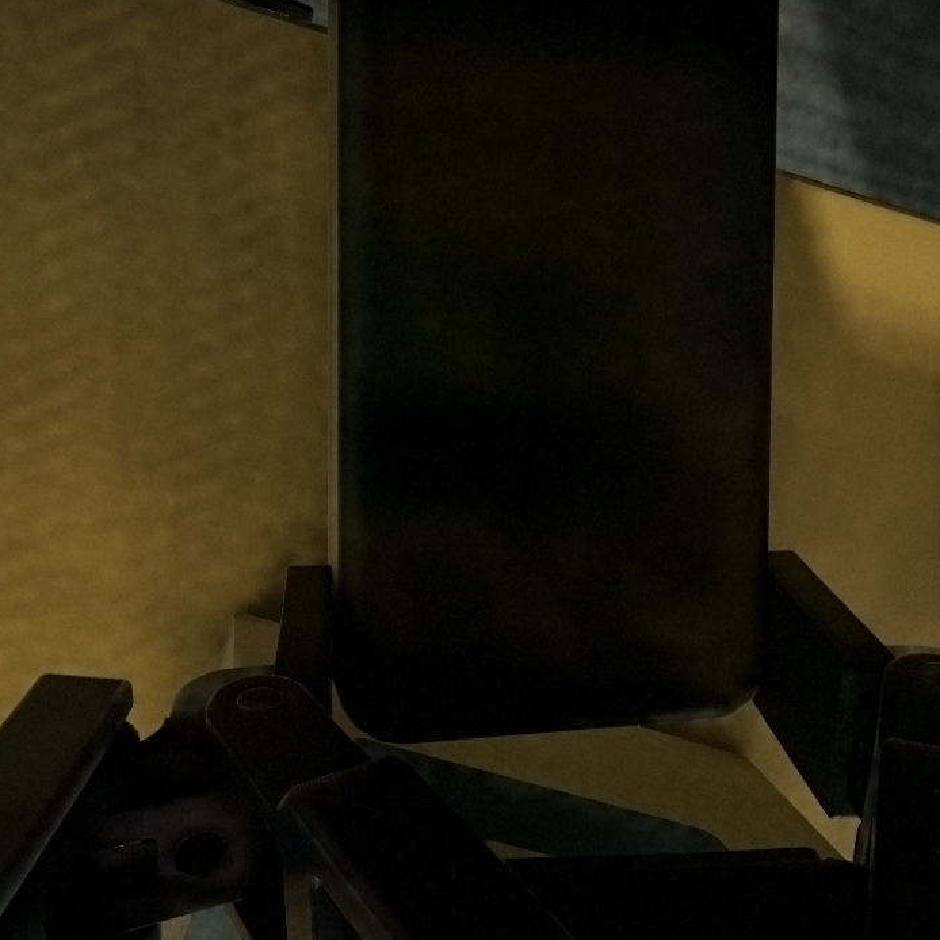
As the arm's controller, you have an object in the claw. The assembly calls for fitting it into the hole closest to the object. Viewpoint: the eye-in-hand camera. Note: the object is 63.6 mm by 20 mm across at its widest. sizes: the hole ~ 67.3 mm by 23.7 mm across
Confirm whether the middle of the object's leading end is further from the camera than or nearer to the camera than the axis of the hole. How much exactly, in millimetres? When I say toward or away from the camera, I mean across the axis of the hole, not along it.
3 mm nearer
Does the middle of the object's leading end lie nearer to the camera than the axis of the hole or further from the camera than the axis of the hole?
Nearer
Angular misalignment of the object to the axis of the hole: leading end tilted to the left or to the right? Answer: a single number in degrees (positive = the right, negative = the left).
20
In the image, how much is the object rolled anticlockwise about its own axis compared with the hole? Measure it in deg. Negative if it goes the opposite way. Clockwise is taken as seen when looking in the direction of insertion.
-1
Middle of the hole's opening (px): (557, 821)
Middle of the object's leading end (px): (541, 716)
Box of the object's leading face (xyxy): [356, 687, 738, 752]
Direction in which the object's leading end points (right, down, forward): [0.01, 0.99, 0.15]
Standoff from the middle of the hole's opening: 15 mm
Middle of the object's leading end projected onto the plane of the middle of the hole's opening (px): (505, 805)
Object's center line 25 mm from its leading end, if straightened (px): (601, 565)
